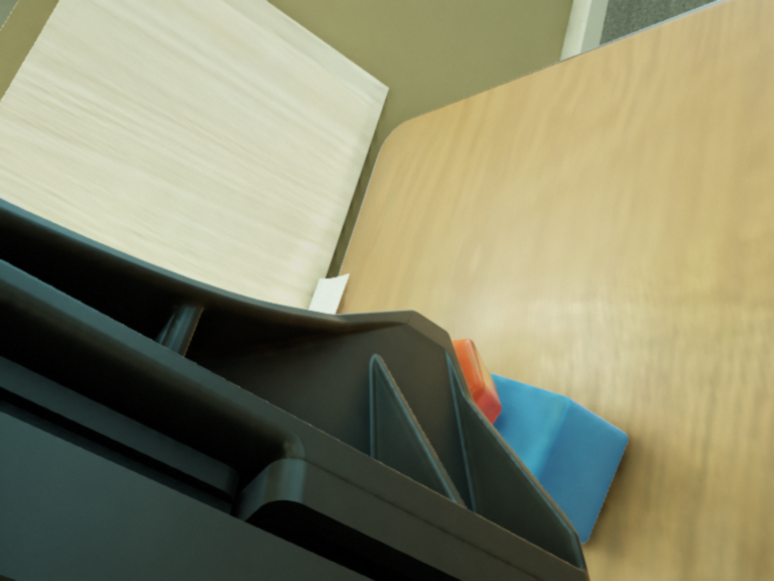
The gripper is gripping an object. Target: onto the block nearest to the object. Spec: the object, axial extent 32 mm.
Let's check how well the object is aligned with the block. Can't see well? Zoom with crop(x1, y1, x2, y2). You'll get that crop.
crop(340, 180, 670, 510)
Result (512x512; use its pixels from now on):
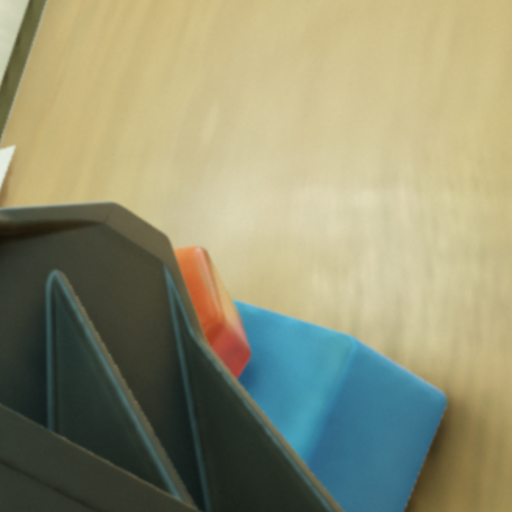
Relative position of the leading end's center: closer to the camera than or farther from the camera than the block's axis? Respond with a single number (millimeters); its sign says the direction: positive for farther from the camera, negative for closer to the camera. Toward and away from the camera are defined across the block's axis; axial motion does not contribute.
8
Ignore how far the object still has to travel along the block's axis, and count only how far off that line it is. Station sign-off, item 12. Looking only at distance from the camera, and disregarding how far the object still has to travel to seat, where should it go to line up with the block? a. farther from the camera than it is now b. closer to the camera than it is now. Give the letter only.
b
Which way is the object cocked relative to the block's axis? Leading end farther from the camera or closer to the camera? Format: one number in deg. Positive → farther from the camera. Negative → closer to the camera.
-5
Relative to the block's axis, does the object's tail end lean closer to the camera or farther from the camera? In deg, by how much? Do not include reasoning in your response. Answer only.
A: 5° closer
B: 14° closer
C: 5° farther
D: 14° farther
C
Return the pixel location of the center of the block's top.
[246, 400]
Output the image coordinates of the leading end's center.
[217, 357]
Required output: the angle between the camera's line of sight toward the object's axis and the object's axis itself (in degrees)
48
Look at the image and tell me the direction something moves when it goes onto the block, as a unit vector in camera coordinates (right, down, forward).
[0.70, 0.43, 0.58]
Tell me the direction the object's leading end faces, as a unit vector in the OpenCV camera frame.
[0.75, 0.43, 0.51]
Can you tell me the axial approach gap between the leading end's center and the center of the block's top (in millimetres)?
2
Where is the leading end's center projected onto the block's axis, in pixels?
[239, 396]
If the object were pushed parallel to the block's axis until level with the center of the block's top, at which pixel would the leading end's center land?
[223, 360]
